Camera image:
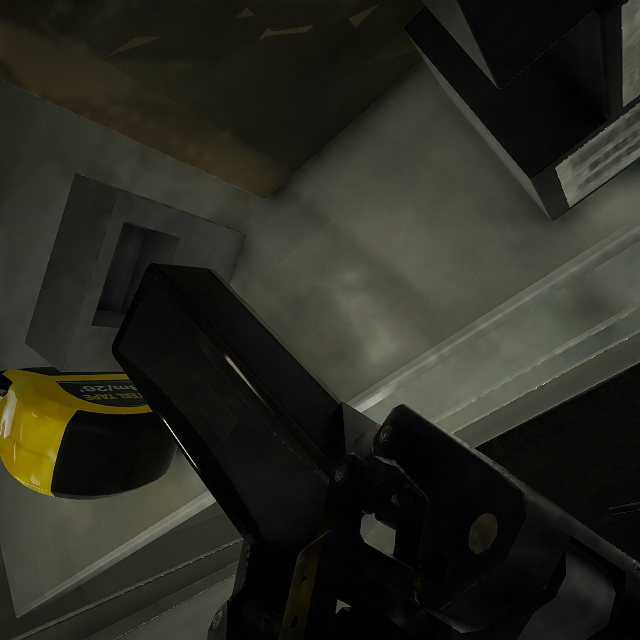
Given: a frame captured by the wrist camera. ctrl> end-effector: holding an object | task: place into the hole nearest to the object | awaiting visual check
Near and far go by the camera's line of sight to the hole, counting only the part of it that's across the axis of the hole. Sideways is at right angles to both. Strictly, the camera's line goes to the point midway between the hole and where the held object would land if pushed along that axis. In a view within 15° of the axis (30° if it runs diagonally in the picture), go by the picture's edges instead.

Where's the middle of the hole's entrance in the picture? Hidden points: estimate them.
[137, 279]

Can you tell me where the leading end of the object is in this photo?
[160, 306]

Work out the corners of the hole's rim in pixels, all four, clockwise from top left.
[123, 221], [180, 237], [149, 330], [90, 326]

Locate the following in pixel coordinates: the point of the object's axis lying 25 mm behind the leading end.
[191, 343]

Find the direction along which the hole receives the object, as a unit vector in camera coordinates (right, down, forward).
[-0.78, -0.37, 0.51]

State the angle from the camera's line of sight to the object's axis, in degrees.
50

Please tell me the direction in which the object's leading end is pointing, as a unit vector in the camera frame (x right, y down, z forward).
[-0.65, -0.61, 0.45]

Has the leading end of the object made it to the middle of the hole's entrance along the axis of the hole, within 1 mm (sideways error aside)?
No

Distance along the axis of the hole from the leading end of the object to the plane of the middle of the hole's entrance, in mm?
22.9 mm

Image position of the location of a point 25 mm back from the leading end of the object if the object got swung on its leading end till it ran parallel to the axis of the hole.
[198, 328]

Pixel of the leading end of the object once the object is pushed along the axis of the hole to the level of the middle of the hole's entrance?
[128, 288]

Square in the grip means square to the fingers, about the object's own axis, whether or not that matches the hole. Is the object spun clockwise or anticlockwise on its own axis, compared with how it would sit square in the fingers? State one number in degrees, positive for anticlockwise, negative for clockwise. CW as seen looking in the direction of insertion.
8

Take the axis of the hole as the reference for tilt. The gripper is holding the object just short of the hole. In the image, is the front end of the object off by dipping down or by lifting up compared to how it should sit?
up

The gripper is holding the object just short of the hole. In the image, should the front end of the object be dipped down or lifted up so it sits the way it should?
down

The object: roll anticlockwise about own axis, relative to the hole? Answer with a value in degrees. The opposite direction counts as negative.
6

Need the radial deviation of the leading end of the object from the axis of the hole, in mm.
5.6
